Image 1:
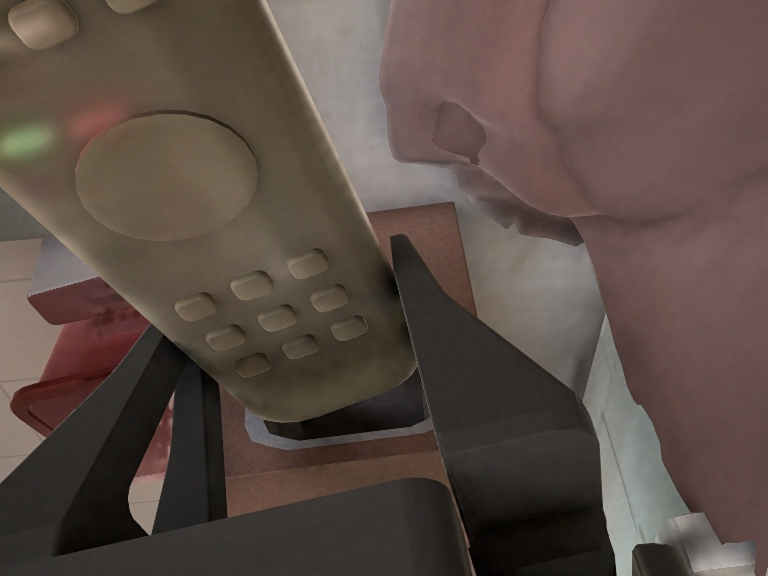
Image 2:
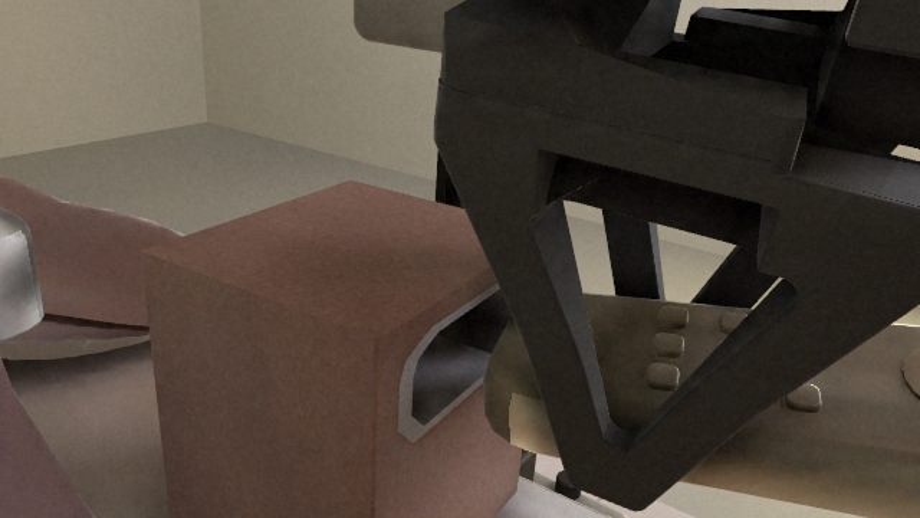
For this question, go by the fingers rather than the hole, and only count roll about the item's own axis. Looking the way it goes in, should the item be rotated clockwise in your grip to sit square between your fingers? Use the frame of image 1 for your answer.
Yes
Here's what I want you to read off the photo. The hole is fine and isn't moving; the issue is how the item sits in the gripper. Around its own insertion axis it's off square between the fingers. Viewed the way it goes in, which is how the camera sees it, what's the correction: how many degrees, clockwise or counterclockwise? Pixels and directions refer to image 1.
5 degrees clockwise
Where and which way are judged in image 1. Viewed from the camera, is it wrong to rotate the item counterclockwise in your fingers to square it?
Yes
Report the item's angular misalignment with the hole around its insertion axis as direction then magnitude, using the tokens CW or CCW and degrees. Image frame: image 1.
CCW 8
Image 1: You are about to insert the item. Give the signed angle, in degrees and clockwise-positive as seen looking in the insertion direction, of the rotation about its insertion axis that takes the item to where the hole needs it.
+8°
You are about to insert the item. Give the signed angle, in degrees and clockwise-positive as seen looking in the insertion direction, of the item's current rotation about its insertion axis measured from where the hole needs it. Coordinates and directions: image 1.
-8°
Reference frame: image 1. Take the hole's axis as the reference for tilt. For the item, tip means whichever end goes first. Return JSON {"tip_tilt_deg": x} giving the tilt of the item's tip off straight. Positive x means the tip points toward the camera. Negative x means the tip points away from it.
{"tip_tilt_deg": -4}
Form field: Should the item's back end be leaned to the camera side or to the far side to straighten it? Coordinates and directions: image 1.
The back end should be leaned 4° to the far side.
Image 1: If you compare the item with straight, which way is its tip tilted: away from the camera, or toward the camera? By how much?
Away from the camera, 4 degrees
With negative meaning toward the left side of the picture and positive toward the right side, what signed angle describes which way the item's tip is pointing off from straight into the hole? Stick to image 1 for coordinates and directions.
+12°
